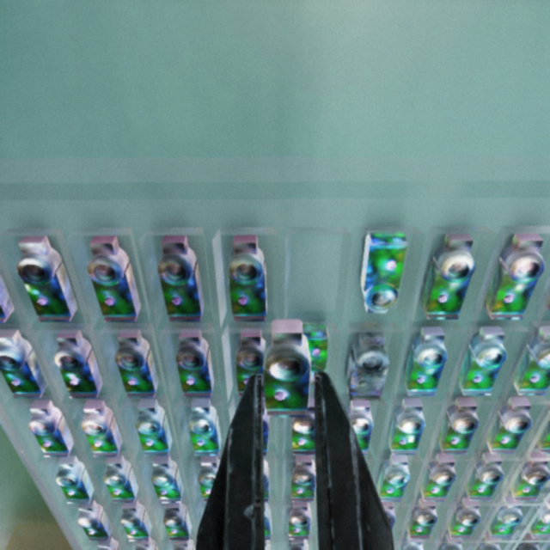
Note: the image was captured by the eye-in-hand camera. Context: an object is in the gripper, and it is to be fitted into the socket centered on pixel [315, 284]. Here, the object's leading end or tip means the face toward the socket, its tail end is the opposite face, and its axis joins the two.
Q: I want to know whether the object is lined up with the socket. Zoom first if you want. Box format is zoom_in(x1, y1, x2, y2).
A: zoom_in(130, 150, 380, 400)
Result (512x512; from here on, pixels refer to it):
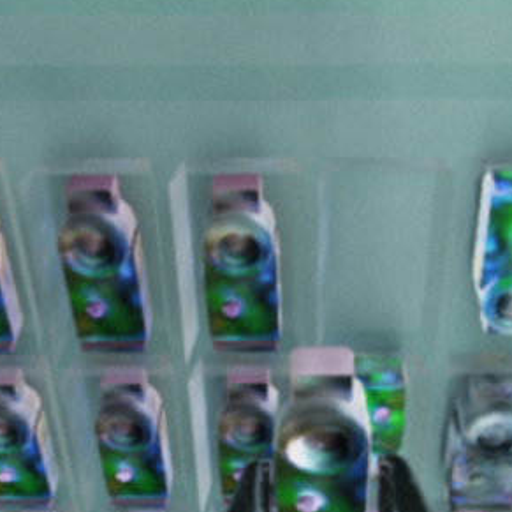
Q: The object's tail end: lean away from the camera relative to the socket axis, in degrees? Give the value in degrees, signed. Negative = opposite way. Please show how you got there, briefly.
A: Leading end at (320, 429)
10 mm back along its center line: (322, 487)
If it were straight, that would be at (322, 485)
The difference has a component of 2.0 px away from the camera
At about 5.07 px/mm, that's 2.0 / 5.07 = 0.4 mm
Its tail end leans asin(0.4 / 10) = 2° that way, so its leading end points towards the camera
Answer: 2
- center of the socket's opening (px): (380, 276)
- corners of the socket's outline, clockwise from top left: (319, 173), (455, 172), (434, 365), (316, 365)
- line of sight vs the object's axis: 49°
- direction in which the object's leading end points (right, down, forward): [-0.01, -0.62, 0.79]
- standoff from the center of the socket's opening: 35.2 mm
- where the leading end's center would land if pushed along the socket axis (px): (315, 277)
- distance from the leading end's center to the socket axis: 11.1 mm
